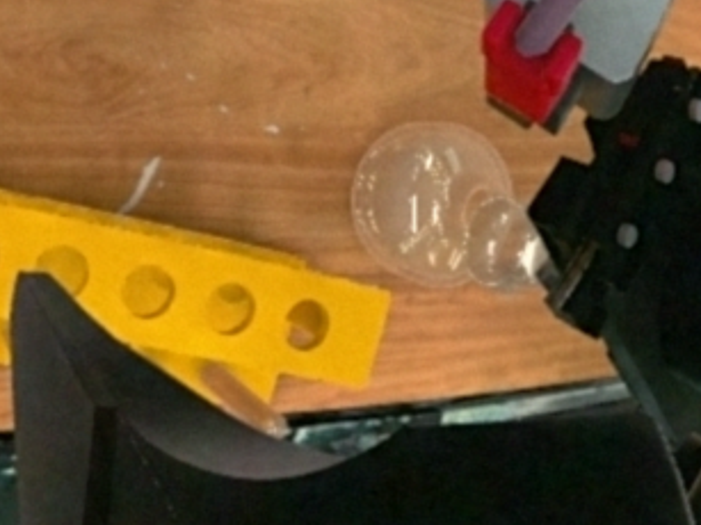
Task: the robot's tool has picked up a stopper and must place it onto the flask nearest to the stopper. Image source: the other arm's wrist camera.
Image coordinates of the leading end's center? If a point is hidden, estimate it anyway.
(496, 241)

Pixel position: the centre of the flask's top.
(486, 214)

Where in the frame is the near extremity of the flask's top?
(460, 208)

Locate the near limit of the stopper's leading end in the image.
(461, 233)

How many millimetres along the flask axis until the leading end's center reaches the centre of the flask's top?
14.5 mm

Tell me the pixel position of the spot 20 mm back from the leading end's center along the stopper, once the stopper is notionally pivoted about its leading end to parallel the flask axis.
(525, 249)

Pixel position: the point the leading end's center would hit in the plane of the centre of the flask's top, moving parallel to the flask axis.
(476, 236)

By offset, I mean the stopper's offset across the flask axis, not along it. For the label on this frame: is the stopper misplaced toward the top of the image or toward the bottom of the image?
Bottom

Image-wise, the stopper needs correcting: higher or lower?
Higher

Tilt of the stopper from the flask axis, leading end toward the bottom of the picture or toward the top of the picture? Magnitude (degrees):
3.2° up

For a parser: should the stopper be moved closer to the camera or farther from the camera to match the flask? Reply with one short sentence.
It should be moved farther from the camera.

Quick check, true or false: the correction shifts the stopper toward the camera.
False

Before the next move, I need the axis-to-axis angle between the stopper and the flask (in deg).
3.4
